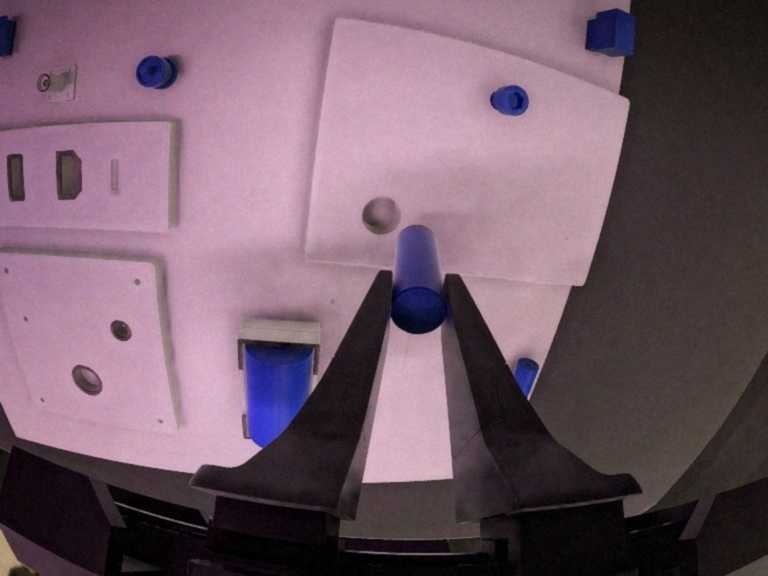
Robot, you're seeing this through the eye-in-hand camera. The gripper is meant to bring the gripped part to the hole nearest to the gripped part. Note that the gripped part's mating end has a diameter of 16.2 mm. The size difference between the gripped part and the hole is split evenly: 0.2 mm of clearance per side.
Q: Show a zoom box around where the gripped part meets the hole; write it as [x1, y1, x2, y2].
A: [320, 150, 510, 340]
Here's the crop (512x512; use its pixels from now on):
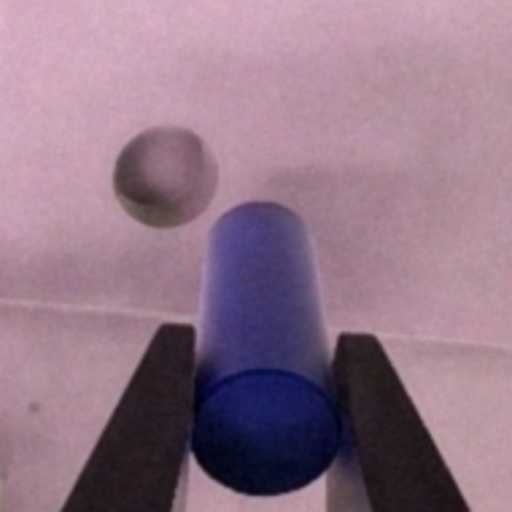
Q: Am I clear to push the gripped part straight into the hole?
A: Not yet. Tilt the gripped part's tail end 13° right and 5° toward the top of the picture, pivoting on its leading end. Shift the gripped part 10.8 mm left and 6.6 mm toward the top of the picture. Then push it straight in.
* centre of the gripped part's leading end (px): [260, 251]
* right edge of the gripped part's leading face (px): [315, 254]
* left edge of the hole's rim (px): [113, 179]
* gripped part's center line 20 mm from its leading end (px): [261, 311]
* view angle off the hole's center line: 16°
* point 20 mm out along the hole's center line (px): [187, 211]
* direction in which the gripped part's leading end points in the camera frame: [0.07, -0.49, 0.87]
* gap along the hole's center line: 20.0 mm
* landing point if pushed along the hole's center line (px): [232, 214]
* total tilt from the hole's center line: 14°
